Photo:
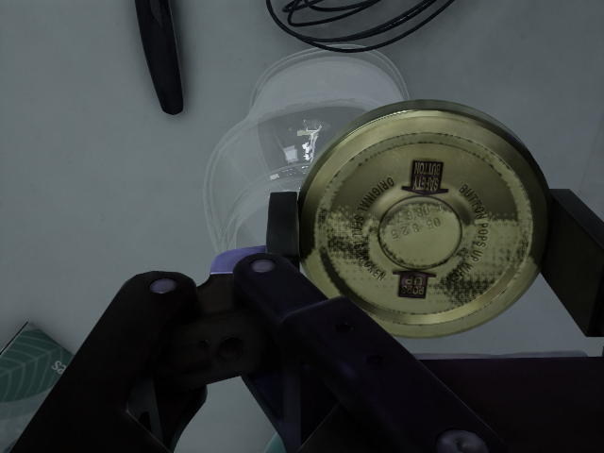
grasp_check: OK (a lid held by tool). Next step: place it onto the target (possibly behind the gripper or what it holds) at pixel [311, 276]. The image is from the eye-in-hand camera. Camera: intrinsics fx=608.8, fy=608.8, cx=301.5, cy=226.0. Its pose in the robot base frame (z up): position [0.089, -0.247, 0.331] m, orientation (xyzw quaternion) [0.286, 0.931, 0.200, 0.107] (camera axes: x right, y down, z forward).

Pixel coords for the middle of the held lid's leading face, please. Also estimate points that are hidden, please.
(418, 219)

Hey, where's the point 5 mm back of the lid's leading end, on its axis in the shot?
(419, 227)

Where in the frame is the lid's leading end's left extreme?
(297, 220)

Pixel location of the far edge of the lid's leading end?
(414, 322)

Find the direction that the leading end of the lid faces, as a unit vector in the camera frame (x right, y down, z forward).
[0.10, -0.42, 0.90]

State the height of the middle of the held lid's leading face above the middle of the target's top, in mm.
6.4 mm

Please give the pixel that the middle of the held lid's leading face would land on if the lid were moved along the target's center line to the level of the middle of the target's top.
(416, 210)

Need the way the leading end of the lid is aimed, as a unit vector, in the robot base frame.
[-0.01, 0.02, -1.00]

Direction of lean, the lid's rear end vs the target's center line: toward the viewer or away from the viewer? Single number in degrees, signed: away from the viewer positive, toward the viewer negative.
-1

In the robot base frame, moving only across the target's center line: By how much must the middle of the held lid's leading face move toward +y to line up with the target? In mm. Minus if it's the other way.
+1.9

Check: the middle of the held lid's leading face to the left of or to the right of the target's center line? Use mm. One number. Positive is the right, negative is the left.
+30.7

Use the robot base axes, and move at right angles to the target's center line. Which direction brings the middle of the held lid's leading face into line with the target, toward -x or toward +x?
+x

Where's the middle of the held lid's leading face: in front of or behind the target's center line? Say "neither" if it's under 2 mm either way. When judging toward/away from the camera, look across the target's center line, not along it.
In front

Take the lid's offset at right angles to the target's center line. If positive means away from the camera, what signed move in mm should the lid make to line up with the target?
+21.7 mm

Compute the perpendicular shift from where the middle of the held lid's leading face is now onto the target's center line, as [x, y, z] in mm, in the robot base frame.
[37.5, 1.9, 0.0]
